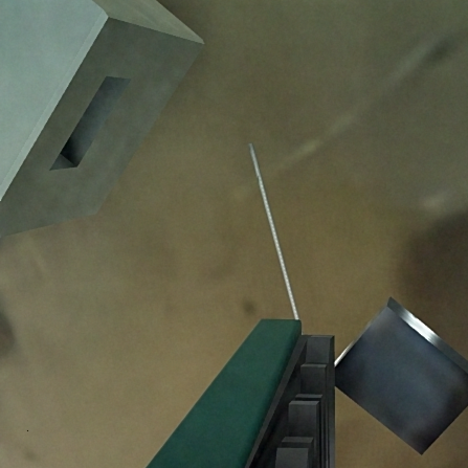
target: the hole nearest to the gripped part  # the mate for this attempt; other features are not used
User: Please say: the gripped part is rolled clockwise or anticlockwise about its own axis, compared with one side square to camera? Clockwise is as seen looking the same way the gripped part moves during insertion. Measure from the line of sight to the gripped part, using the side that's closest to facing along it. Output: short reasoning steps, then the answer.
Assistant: Across its leading end, its midline runs from x=328, y=371 to x=388, y=301
Square to the camera, that would run from x=327, y=374 to x=388, y=299
So it's rolled about 16° anticlockwise
=> Anticlockwise
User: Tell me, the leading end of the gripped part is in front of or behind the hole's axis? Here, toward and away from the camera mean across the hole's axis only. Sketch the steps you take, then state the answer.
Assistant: Leading end at x=358, y=337, hole at x=90, y=124
Gap along the axis ≈ 35.0 mm
Pushed straight in, it lands at x=75, y=111
Its miss has a component of 19.4 px toward the viewer
Scale that way ≈ 3.84 px/mm
Offset = 19.4 / 3.84 = 5.1 mm
=> In front
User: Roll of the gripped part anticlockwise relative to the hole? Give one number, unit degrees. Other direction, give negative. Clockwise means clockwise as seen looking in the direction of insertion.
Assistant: -1
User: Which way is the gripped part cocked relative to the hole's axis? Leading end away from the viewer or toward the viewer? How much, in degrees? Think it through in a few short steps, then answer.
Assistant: If it were straight, the gripped part would be seen about 93° from end-on
It's seen about 94° from end-on
Its back end leans 94 - 93 = 1° away from the viewer, so its leading end points toward the viewer
=> 1° toward
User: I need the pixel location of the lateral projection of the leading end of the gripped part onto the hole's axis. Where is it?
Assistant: x=355, y=335
